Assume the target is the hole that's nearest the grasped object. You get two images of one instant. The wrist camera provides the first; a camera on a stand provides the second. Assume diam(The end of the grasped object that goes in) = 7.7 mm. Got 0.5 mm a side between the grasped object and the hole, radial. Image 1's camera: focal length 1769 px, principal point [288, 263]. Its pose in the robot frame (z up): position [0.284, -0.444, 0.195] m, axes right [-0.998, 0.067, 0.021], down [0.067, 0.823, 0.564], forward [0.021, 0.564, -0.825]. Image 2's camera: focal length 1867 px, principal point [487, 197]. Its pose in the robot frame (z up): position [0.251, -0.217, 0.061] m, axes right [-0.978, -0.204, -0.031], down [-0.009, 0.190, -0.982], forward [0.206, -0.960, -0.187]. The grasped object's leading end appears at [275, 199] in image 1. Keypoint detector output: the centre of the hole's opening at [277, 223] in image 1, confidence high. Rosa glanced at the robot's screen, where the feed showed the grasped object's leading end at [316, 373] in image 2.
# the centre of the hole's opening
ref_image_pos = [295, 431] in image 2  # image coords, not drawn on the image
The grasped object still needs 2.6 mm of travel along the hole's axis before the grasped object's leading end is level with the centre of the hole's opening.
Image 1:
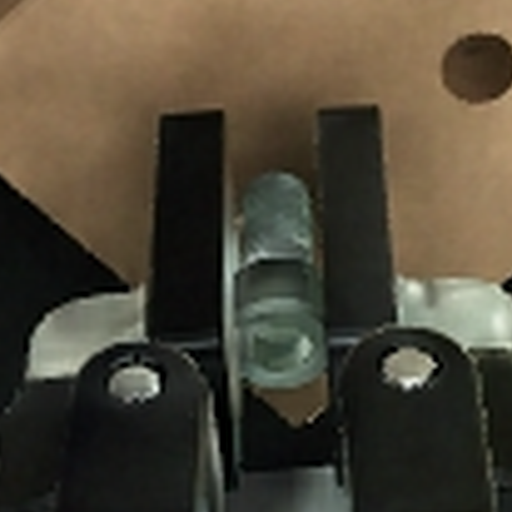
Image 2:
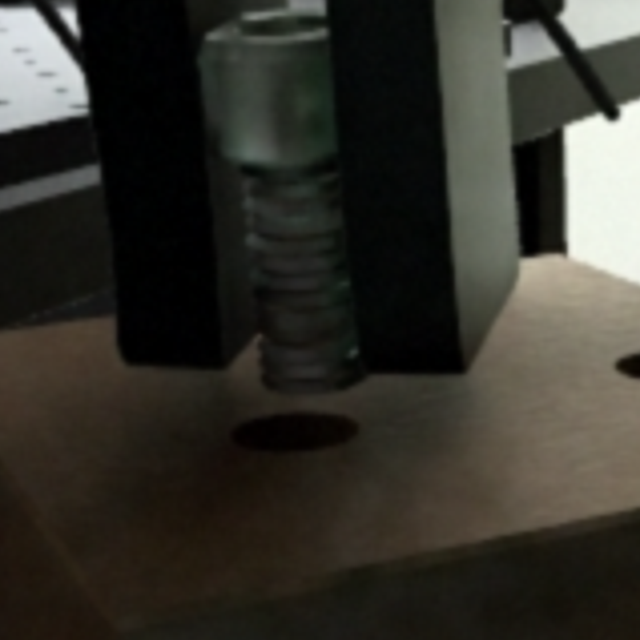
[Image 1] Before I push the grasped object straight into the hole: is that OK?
Not yet. Tilt the grasped object's back end 6° closer to the camera, pivoting on its leading end. Shift the grasped object 4.9 mm farther from the camera. Then guide it straight in.
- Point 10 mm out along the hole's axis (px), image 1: [278, 271]
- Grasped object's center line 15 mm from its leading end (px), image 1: [278, 286]
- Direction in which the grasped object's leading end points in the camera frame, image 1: [-0.02, -0.65, 0.76]
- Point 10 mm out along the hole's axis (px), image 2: [287, 287]
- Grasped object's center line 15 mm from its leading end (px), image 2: [297, 168]
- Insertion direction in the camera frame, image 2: [0.03, 0.98, 0.19]
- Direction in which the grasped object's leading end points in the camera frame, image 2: [0.06, 0.95, 0.29]
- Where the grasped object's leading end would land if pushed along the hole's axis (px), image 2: [317, 409]
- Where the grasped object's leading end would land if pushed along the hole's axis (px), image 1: [275, 187]
